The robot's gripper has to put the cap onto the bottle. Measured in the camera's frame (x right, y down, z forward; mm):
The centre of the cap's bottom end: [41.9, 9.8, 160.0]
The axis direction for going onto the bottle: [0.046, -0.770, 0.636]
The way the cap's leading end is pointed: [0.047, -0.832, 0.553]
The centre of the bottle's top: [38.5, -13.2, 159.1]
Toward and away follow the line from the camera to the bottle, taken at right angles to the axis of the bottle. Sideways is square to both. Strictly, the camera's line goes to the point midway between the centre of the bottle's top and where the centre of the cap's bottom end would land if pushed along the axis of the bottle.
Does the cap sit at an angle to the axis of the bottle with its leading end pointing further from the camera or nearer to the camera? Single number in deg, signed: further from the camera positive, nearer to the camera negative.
-6
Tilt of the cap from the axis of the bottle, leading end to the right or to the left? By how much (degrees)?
Right, 2 degrees
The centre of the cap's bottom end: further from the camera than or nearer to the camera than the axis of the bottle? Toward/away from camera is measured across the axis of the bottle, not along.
Further
